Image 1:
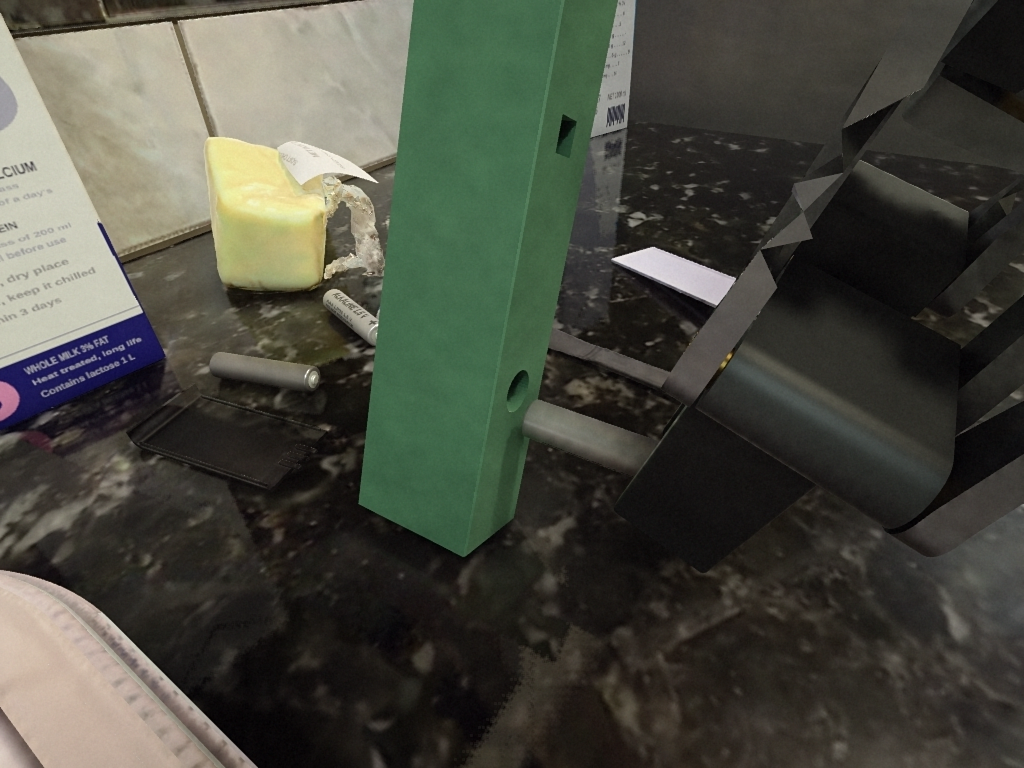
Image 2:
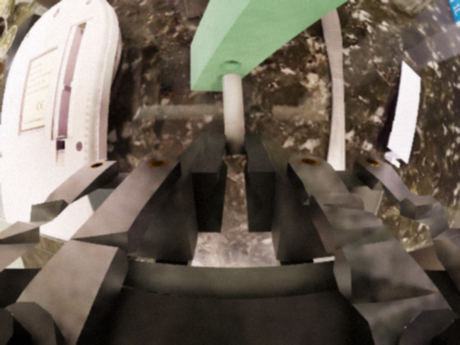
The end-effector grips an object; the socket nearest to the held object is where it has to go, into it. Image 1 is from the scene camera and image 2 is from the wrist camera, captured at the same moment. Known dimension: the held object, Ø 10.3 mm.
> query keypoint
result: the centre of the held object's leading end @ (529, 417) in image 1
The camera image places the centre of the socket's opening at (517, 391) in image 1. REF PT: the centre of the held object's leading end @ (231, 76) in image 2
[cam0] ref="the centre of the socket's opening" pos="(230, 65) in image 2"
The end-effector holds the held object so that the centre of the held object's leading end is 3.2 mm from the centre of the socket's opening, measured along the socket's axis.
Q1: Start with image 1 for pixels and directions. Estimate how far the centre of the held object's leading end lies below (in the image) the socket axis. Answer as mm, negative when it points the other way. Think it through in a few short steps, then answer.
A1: Leading end at (529, 417), socket at (517, 391)
Gap along the axis ≈ 3.2 mm
Pushed straight in, it lands at (518, 413)
Its miss has a component of 20.6 px toward the bottom of the picture
Scale that way ≈ 3.87 px/mm
Offset = 20.6 / 3.87 = 5.3 mm
=> +5.3
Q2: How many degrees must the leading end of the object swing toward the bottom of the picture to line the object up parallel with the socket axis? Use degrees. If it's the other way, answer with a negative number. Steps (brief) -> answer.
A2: Leading end at (529, 417)
30 mm back along its center line: (639, 457)
If it were straight, that would be at (639, 456)
The difference has a component of 0.2 px toward the bottom of the picture
At about 4.2 px/mm, that's 0.2 / 4.2 = 0.0 mm
Its rear end leans asin(0.0 / 30) = 0° that way
=> 0
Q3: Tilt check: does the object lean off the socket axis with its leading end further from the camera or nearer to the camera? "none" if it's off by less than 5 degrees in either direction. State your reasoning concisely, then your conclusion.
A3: If it were straight, the object would be seen about 68° from end-on
It's seen about 68° from end-on
Its rear end leans 68 - 68 = 0°
=> none
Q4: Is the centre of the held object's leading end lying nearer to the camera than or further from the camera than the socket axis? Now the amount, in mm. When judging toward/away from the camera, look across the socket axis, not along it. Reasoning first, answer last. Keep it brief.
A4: Image 1: leading end at (529, 417), socket at (517, 391)
Image 2: leading end at (231, 76), socket at (230, 65)
Let g be the gap along the axis, d the offset away from image 1's camera, and s the offset downward in image 1
s ≈ 5.3 mm
In image 1 it looks 5.0 mm out along the axis: 0.91 g + 0.41 d - 0.01 s = 5.0
In image 2 it looks 0.2 mm across the axis (right is positive): 0.73 d - 0.69 s = 0.2
Solving: g = 3.2 mm, d = 5.3 mm
=> Further, 5.3 mm
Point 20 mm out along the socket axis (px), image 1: (590, 415)
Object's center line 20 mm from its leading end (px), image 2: (233, 110)
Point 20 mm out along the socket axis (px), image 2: (232, 101)
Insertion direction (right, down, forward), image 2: [-0.05, -1.00, -0.07]
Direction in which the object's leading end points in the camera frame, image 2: [-0.05, -1.00, -0.07]
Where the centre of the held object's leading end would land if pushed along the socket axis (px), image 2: (231, 70)
